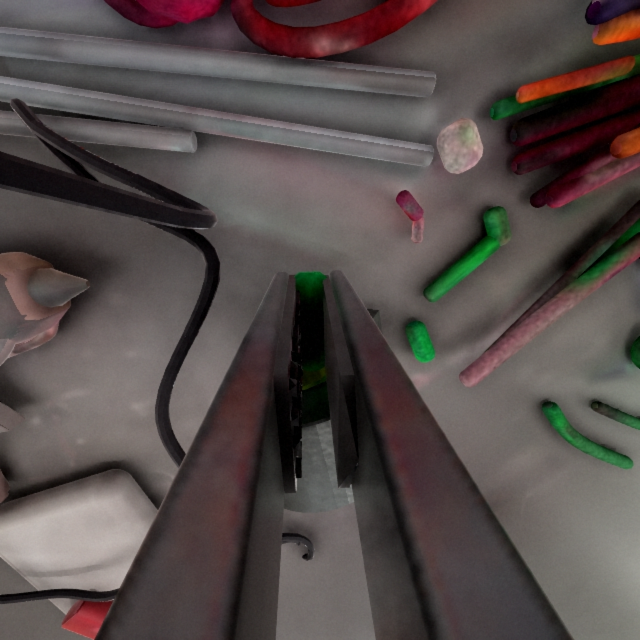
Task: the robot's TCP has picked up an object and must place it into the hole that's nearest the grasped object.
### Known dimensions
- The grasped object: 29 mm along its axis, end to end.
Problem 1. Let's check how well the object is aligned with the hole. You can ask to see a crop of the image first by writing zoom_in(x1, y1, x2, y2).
zoom_in(210, 260, 410, 460)
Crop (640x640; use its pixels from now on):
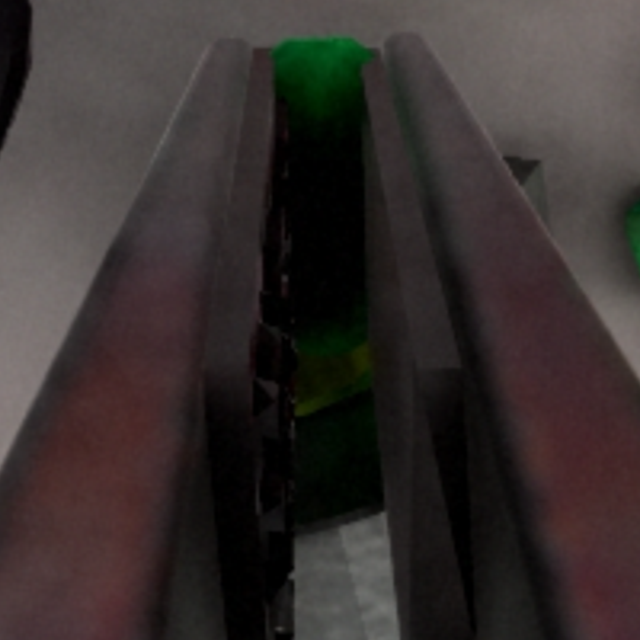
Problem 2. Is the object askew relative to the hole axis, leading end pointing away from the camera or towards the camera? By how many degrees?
7° towards
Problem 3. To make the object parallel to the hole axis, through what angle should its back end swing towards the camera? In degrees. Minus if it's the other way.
7
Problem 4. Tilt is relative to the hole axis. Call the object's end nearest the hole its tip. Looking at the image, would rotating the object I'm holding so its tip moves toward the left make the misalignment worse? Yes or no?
Yes
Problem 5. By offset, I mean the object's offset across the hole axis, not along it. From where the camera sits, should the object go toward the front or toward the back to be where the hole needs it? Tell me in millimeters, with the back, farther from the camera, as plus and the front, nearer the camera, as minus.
+3.6 mm
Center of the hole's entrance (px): (299,357)
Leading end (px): (328,343)
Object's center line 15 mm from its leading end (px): (323,188)
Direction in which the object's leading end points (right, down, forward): [0.03, 0.98, 0.21]
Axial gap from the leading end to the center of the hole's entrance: 0.27 cm
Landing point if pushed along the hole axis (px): (333,367)
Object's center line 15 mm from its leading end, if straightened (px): (292,199)
